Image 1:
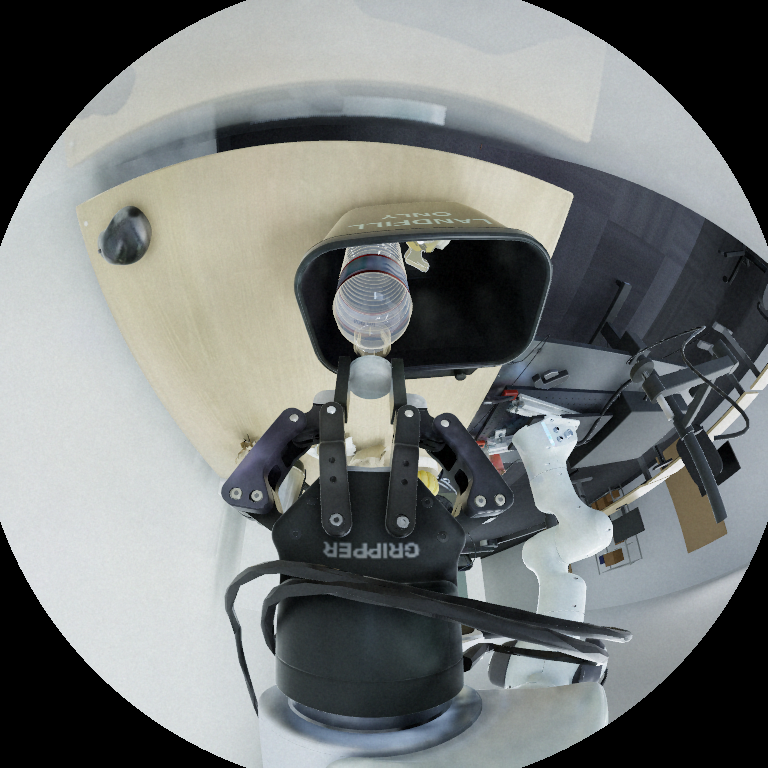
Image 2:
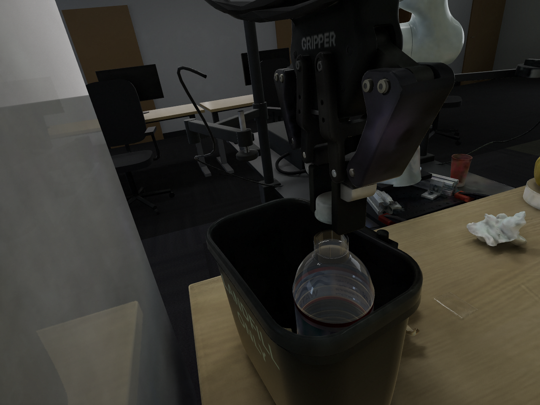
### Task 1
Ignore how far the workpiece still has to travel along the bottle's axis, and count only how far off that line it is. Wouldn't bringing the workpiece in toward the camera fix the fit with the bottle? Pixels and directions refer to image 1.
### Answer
Yes
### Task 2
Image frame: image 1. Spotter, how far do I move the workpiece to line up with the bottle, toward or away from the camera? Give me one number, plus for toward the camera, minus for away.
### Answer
+3.9 mm
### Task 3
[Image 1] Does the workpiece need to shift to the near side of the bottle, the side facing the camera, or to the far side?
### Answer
near
